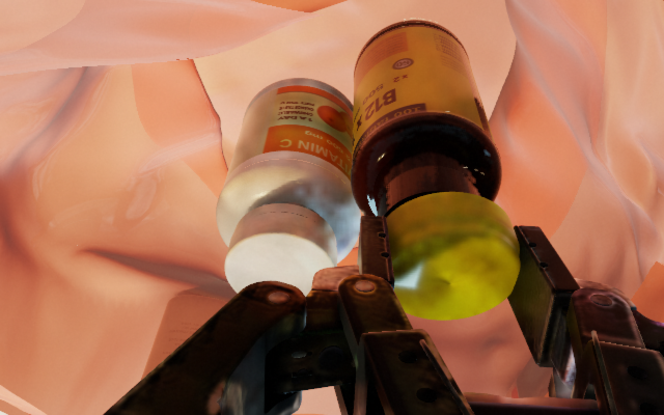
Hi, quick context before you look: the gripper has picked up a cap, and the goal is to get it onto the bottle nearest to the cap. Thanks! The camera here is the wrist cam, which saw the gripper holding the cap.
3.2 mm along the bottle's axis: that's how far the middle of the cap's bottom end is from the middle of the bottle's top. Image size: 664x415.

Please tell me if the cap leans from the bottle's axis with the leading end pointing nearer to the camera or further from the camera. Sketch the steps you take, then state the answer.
If it were straight, the cap would be seen about 43° from end-on
It's seen about 48° from end-on
Its back end leans 48 - 43 = 5° further from the camera, so its leading end points nearer to the camera
Answer: nearer

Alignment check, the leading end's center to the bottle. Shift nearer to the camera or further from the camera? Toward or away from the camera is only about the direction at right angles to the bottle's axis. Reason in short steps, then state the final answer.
Leading end at [443, 242], bottle at [432, 234]
Gap along the axis ≈ 3.2 mm
Pushed straight on, it lands at [442, 235]
Its miss has a component of 1.8 px further from the camera
Scale that way ≈ 2.48 px/mm
Offset = 1.8 / 2.48 = 0.7 mm
Answer: nearer

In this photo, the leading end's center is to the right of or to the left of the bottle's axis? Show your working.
Leading end at [443, 242], bottle at [432, 234]
Gap along the axis ≈ 3.2 mm
Pushed straight on, it lands at [442, 235]
Its miss has a component of 9.7 px to the right
Scale that way ≈ 3.41 px/mm
Offset = 9.7 / 3.41 = 2.8 mm
Answer: right

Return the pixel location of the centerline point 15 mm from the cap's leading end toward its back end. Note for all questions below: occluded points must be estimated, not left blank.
[449, 282]

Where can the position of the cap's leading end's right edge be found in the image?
[513, 233]

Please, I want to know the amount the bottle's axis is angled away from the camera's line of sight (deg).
43 degrees

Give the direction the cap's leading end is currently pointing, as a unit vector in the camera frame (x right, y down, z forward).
[0.03, -0.69, 0.72]

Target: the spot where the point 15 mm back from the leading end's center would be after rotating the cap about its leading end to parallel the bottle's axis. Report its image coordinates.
[449, 279]
